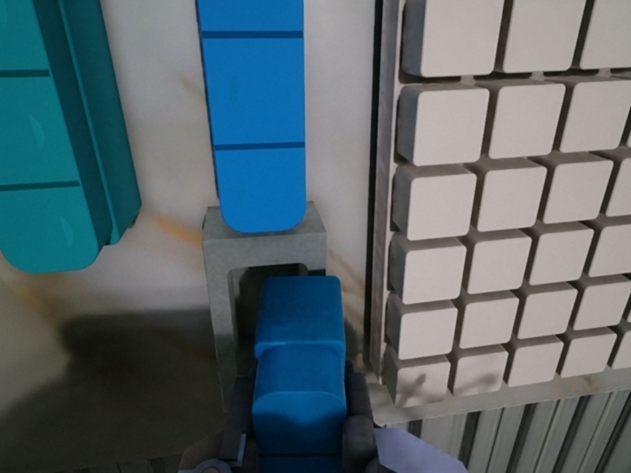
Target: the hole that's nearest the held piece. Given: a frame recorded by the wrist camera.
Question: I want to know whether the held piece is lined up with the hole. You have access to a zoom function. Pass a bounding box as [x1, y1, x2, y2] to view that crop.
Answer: [160, 183, 450, 473]
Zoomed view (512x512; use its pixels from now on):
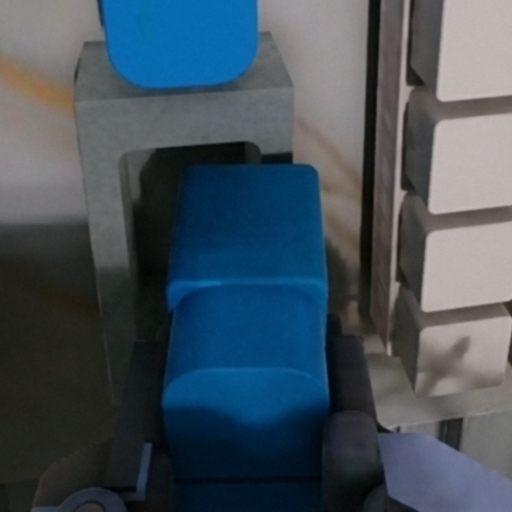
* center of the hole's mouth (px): (196, 256)
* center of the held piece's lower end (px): (251, 266)
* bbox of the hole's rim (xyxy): [116, 139, 262, 359]
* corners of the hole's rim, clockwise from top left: (116, 150), (261, 139), (262, 344), (138, 359)
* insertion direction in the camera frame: [-0.16, -0.44, 0.89]
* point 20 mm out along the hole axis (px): (201, 310)
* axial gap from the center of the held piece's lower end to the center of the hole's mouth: 5 mm
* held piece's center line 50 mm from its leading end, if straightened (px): (286, 433)
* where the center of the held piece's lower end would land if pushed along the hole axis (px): (249, 253)
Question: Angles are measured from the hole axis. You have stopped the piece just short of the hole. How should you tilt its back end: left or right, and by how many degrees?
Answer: Right, 9°
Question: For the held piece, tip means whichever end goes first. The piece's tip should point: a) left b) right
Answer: a
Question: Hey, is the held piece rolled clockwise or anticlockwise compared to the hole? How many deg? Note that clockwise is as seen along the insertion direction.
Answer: anticlockwise, 1 degree
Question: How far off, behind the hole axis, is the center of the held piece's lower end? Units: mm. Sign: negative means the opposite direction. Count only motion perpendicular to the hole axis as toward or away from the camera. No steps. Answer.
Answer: 2
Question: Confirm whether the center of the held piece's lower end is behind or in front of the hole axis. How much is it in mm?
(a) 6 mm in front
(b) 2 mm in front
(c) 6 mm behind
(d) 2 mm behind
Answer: d
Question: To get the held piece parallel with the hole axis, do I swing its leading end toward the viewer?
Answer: no
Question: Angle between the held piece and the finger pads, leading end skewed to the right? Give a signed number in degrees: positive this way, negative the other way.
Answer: 0
